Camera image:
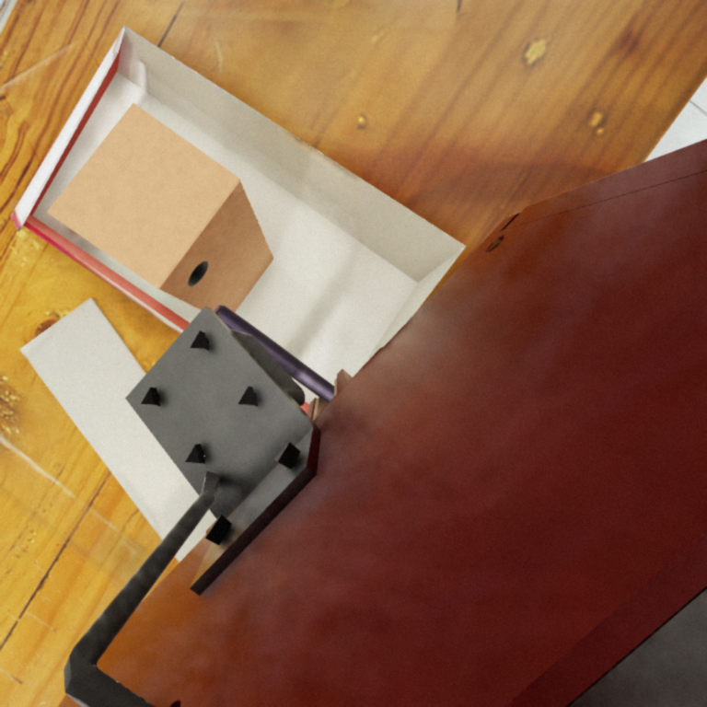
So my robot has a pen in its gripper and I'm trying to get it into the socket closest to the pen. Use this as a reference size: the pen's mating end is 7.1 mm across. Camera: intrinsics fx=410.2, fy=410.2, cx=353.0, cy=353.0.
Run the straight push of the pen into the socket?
Not yet. Swing the pen's tail end 2° up in the image and 27° closer to the camera, pivoting on its leading end. Shift the pen 6.8 mm up in the image. Then guide it straight in.

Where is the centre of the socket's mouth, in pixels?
[198, 274]

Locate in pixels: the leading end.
[215, 310]

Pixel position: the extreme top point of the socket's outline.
[206, 263]

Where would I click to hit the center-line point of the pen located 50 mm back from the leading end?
[319, 386]

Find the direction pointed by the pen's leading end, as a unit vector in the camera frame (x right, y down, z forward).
[-0.67, -0.56, -0.48]

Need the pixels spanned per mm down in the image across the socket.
2.9

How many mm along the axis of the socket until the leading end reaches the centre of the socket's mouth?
11.9 mm

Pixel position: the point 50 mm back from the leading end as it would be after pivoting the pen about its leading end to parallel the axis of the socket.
[335, 393]

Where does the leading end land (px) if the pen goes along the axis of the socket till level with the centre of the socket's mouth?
[186, 290]
